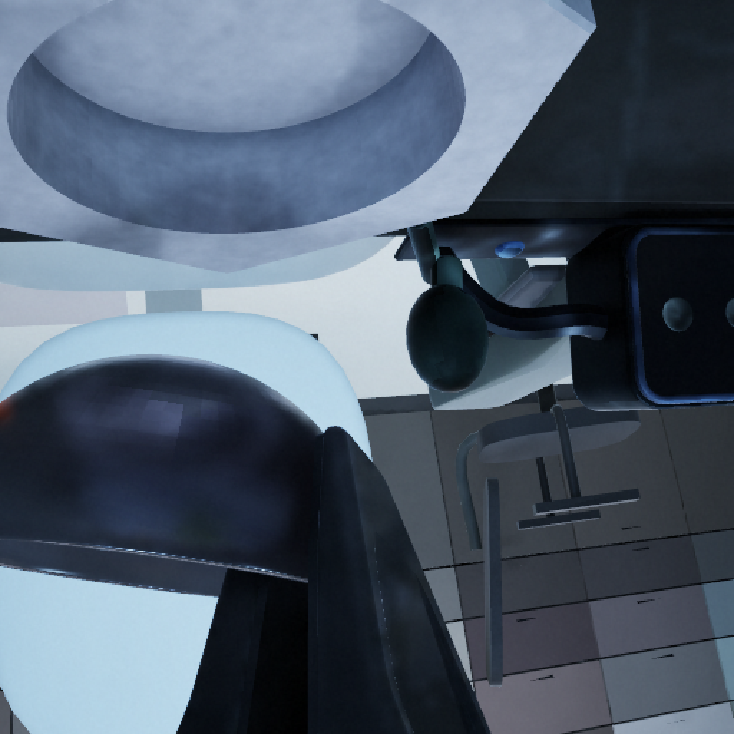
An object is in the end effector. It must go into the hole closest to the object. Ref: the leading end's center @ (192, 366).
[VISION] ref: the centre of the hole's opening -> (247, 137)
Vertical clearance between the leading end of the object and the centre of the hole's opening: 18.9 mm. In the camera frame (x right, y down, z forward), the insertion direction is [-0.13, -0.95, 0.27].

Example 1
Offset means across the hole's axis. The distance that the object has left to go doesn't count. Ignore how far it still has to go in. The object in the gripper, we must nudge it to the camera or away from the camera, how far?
To the camera, 22 mm.

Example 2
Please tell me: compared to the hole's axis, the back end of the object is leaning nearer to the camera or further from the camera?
nearer

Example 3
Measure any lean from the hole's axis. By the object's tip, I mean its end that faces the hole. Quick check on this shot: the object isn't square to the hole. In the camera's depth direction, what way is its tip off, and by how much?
Away from the camera, 2°

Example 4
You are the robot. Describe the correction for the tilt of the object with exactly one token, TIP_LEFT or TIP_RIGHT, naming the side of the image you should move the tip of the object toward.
TIP_LEFT

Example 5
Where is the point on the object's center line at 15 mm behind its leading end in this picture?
(169, 481)

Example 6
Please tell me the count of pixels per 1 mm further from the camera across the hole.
5.1

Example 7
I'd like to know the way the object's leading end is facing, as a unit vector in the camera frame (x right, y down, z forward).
[0.11, -0.93, 0.35]

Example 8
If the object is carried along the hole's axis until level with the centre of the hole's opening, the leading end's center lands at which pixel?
(181, 232)

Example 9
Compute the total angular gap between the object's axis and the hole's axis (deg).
15

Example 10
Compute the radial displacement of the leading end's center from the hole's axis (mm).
24
